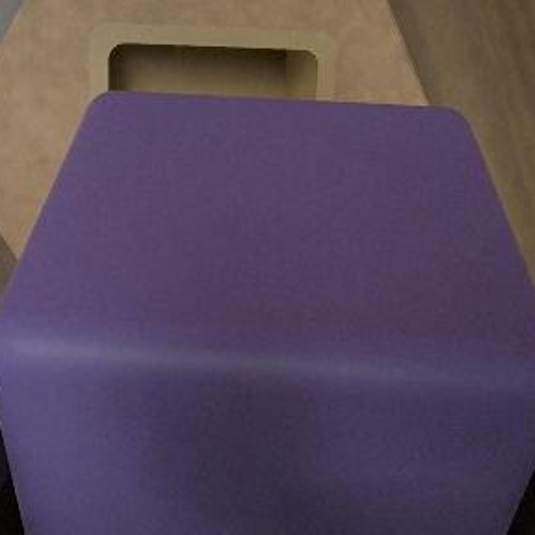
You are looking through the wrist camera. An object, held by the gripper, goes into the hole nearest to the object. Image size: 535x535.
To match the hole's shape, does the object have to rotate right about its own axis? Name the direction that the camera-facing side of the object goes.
yes

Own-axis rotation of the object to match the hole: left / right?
right

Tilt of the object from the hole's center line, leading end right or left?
right

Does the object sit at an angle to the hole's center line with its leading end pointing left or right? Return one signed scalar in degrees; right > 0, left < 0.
13.8

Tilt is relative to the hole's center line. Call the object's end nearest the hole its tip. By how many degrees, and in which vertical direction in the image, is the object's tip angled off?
18.0° up

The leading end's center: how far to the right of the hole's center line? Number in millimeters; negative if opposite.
-5.3

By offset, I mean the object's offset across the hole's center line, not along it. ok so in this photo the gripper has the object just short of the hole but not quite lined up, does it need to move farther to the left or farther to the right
farther to the right

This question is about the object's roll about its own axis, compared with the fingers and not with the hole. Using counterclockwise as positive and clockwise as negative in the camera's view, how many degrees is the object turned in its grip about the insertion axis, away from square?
+1.9°

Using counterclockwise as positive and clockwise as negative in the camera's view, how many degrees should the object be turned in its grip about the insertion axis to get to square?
-1.9°

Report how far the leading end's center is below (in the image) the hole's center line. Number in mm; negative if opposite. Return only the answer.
-2.8

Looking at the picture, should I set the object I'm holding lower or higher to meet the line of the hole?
lower
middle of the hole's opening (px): (212, 153)
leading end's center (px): (267, 243)
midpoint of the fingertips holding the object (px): (264, 317)
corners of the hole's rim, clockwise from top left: (108, 42), (320, 50), (303, 249), (108, 252)
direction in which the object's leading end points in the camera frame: [0.06, -0.61, 0.79]
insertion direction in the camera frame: [-0.19, -0.33, 0.92]
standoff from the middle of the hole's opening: 70.5 mm
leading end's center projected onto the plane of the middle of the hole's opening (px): (187, 140)
